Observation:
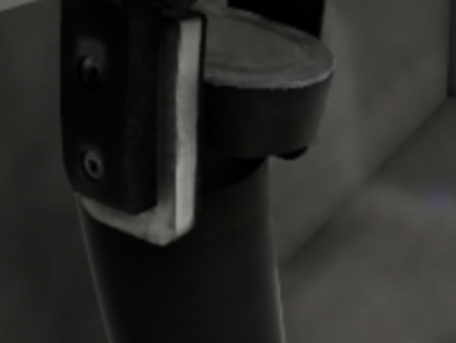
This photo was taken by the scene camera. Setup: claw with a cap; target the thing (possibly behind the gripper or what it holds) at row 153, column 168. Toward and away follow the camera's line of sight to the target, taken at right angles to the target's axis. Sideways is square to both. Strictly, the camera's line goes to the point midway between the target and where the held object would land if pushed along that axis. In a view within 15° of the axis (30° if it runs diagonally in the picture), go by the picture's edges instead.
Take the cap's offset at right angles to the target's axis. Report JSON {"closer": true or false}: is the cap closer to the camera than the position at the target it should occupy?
{"closer": true}

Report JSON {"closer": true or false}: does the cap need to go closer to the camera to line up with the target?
{"closer": false}

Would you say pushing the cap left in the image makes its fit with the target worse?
No

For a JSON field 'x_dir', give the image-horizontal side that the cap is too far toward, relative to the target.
right
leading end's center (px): (213, 104)
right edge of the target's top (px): (267, 143)
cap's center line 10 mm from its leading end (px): (222, 52)
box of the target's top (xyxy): [71, 116, 267, 201]

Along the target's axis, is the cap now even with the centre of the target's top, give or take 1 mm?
no
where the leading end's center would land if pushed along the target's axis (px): (219, 167)
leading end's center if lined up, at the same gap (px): (161, 92)
